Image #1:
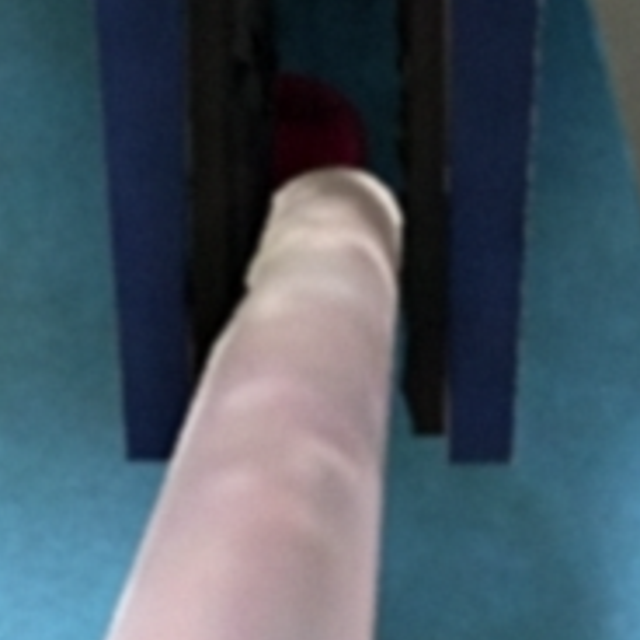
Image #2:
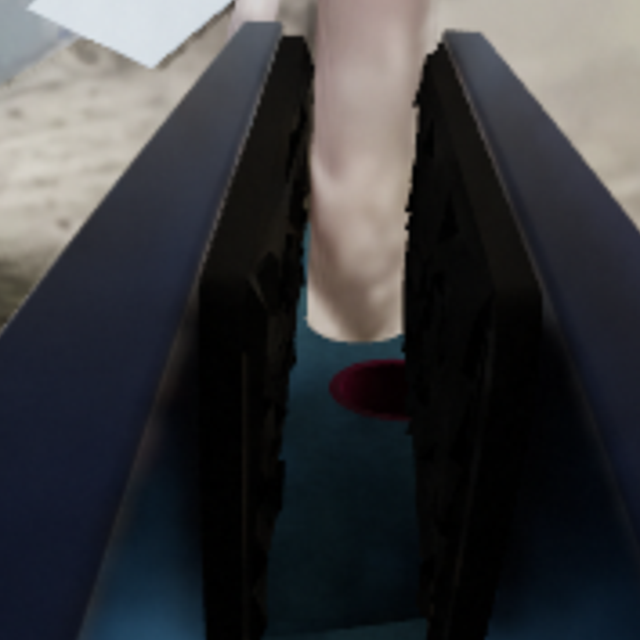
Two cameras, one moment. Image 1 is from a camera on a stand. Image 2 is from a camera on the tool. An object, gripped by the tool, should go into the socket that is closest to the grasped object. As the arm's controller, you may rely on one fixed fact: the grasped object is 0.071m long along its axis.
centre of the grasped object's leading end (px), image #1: (330, 232)
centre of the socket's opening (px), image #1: (278, 154)
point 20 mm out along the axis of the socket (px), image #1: (245, 277)
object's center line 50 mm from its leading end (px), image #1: (254, 580)
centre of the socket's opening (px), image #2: (401, 389)
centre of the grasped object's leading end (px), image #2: (360, 317)
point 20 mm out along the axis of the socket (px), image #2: (418, 188)
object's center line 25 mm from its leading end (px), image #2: (375, 68)
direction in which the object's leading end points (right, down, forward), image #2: [-0.03, 0.92, 0.39]
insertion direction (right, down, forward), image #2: [-0.05, 0.97, 0.25]
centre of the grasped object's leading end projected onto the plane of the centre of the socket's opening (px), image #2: (356, 370)
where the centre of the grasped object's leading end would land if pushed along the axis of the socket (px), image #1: (335, 199)
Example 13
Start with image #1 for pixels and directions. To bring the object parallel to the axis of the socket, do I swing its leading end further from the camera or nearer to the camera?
nearer
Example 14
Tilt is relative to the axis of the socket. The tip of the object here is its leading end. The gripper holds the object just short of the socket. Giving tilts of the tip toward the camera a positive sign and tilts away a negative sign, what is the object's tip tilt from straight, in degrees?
-8°
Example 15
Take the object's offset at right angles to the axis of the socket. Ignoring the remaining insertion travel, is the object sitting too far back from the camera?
Yes.
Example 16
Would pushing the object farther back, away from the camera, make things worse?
Yes
